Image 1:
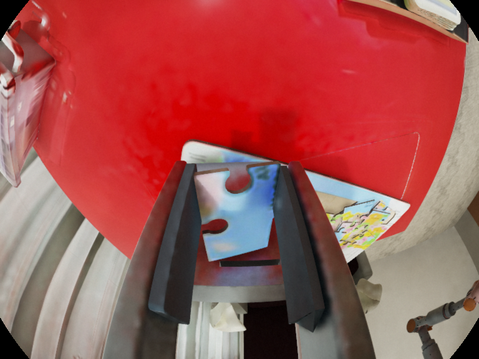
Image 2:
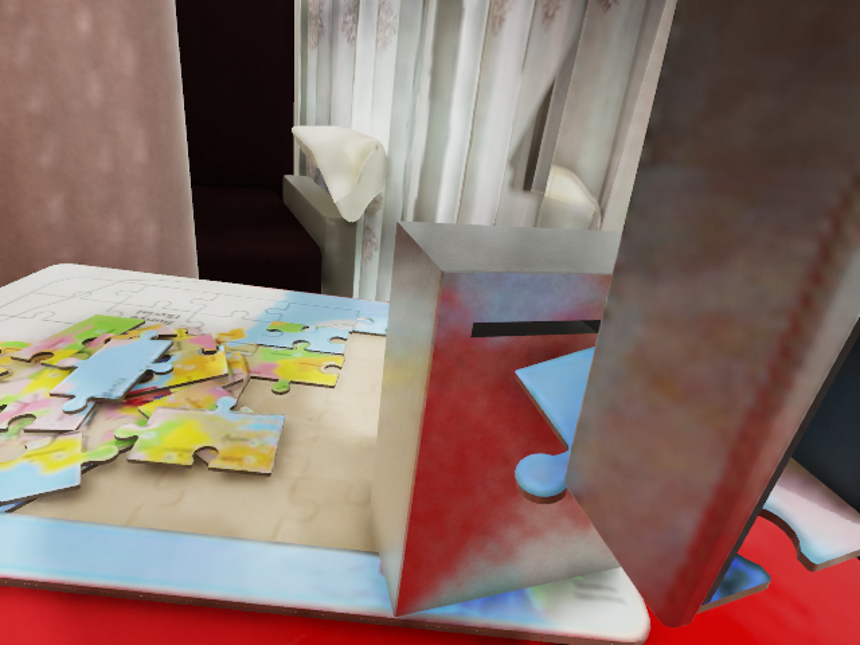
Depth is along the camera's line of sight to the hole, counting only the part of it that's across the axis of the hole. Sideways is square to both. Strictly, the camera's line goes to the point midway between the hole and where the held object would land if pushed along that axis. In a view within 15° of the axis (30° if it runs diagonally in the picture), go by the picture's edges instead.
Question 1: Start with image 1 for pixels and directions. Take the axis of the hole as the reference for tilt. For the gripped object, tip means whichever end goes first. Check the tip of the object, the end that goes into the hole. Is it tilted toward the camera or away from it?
Toward the camera
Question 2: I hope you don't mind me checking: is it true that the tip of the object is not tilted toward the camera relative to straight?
No
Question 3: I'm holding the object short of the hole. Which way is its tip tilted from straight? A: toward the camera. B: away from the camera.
A
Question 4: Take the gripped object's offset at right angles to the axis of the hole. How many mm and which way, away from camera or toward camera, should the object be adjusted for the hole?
2.0 mm toward the camera.
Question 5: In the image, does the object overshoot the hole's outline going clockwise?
No.
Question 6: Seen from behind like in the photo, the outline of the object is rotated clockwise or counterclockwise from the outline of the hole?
counterclockwise
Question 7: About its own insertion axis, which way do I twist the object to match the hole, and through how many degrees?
Clockwise, through 16.0 degrees.
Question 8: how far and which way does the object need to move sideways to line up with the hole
6.1 mm right
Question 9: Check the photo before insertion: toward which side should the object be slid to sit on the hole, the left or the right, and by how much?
The right, 6.1 mm
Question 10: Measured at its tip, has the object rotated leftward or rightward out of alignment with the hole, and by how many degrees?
Leftward, 3.0°
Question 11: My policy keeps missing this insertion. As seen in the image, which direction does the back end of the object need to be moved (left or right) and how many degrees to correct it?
Left, 3.0 degrees
